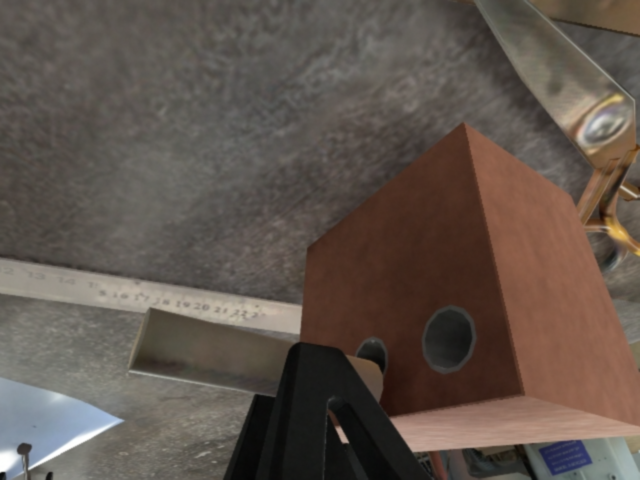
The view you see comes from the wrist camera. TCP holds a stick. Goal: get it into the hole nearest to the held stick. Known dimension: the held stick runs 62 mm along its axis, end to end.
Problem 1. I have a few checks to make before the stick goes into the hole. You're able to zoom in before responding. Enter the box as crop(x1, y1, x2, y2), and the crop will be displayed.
crop(160, 250, 390, 480)
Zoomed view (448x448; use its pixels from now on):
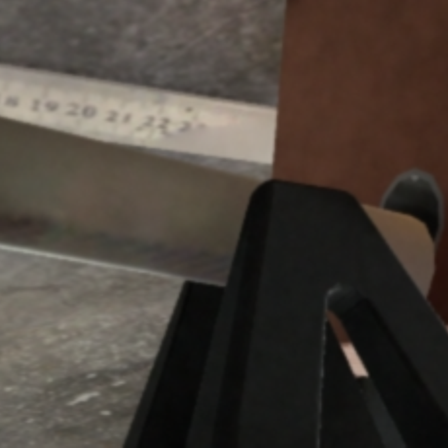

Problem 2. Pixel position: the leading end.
[404, 265]

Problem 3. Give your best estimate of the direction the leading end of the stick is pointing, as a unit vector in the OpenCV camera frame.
[0.85, 0.32, 0.43]

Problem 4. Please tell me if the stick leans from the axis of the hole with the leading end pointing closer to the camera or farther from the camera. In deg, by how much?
0.7 degrees closer

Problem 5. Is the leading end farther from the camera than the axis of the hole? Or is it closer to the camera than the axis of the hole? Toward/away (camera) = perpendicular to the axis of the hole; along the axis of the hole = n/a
closer

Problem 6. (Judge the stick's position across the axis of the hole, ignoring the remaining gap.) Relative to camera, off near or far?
Near

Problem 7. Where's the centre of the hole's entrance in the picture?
[407, 223]

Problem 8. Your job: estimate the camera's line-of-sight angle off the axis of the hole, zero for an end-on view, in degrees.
52.5

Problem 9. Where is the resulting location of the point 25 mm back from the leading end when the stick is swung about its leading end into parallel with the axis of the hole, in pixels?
[254, 231]

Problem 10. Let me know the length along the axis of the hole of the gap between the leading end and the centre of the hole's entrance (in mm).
3

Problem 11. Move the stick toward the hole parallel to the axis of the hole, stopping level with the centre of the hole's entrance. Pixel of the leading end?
[418, 268]
